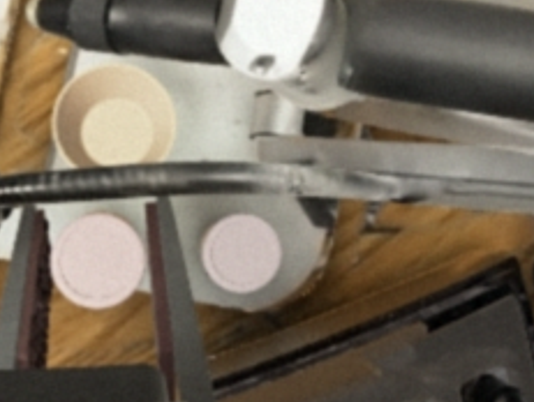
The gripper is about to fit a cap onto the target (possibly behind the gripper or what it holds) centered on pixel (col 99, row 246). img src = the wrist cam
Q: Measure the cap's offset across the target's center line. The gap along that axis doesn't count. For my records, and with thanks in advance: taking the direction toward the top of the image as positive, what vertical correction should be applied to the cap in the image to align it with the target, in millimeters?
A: +2.2 mm
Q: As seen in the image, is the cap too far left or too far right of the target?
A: Too far right
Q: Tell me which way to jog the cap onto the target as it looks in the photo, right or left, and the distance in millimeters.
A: Left, 1.8 millimeters
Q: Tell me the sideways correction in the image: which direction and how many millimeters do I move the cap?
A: Left, 1.8 mm
